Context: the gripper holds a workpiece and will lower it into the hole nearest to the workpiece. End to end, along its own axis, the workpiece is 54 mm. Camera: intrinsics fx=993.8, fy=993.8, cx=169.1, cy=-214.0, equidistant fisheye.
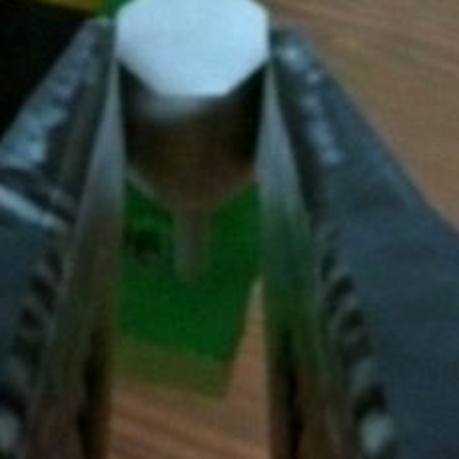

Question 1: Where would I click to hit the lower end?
[190, 276]

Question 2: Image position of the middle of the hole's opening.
[146, 244]

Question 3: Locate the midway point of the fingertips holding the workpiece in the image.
[192, 69]

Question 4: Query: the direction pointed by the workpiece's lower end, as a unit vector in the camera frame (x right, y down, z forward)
[0.01, 0.80, 0.60]

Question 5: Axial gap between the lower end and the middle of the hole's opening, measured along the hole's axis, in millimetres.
3.5 mm

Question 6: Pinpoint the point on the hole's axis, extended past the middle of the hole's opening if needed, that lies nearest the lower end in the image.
[145, 236]

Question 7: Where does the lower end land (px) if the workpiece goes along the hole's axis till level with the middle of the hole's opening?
[190, 284]

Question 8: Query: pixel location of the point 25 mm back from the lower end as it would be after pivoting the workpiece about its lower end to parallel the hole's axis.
[190, 208]

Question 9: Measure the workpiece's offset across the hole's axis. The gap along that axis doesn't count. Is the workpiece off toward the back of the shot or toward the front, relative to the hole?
Toward the front

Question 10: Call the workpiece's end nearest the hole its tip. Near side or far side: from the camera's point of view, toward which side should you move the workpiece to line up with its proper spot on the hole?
Far side

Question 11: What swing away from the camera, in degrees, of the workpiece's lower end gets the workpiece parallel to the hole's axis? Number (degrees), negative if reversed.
+6
